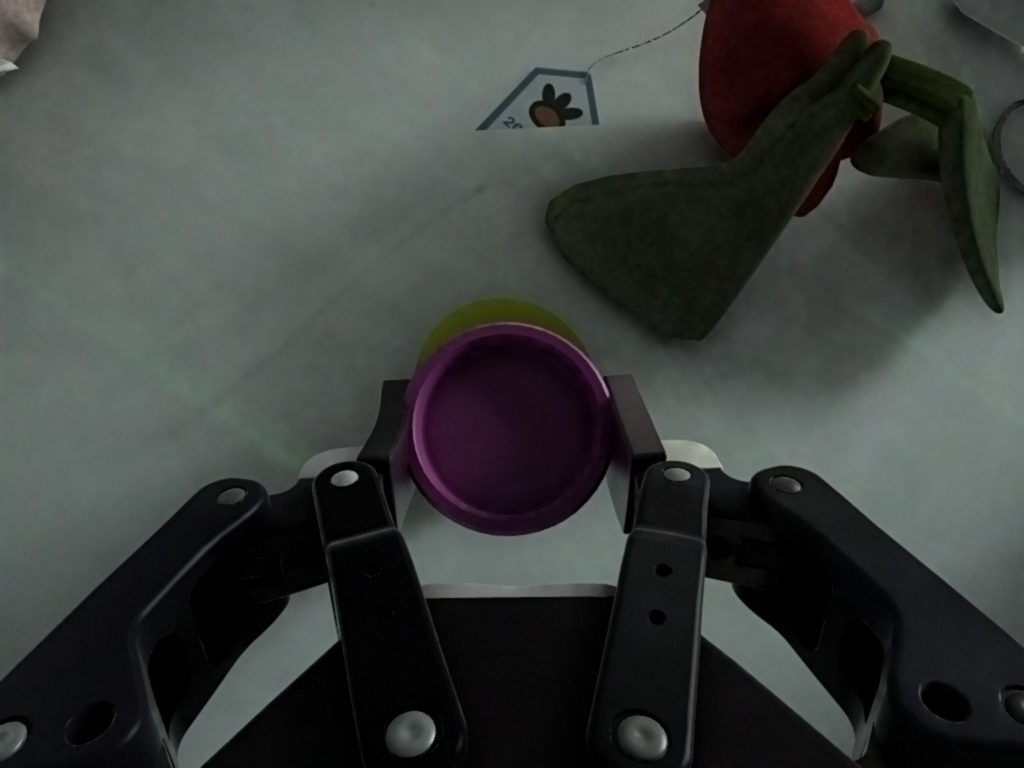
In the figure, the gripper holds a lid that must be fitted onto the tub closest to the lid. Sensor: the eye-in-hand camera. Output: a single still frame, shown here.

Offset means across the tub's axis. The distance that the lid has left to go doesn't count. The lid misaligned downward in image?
Yes
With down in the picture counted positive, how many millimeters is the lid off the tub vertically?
12.3 mm
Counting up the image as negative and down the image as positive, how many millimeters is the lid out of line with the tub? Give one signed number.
+12.3 mm
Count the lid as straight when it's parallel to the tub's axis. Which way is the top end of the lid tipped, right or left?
It's tipped left.
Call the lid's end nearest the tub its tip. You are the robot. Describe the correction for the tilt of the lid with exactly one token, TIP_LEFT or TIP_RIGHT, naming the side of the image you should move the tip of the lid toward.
TIP_LEFT
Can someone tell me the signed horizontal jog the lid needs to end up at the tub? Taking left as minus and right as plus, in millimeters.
+0.9 mm
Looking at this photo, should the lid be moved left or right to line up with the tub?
It should be moved right.
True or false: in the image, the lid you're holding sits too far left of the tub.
True
